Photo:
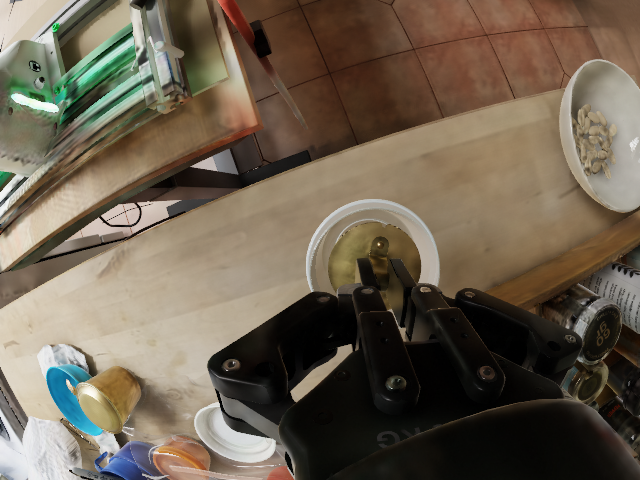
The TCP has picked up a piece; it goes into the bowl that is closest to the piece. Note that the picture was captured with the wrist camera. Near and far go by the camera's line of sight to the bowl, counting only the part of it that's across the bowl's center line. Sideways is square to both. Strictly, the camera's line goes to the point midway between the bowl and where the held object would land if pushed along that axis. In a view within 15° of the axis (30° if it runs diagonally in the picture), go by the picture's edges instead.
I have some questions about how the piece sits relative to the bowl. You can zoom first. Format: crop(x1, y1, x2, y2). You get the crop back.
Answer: crop(200, 120, 440, 360)
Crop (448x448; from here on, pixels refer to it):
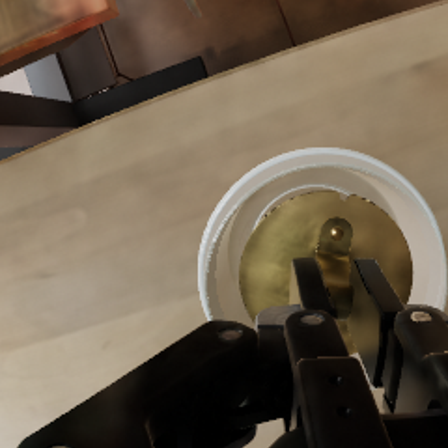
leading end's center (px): (326, 277)
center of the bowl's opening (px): (327, 288)
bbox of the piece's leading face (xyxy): [239, 190, 412, 357]
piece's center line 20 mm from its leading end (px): (330, 294)
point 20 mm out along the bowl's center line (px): (333, 305)
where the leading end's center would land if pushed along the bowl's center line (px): (326, 276)

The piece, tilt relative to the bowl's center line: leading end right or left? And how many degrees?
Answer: right, 1.7°

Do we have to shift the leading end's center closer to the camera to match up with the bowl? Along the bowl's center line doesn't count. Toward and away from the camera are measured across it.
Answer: no
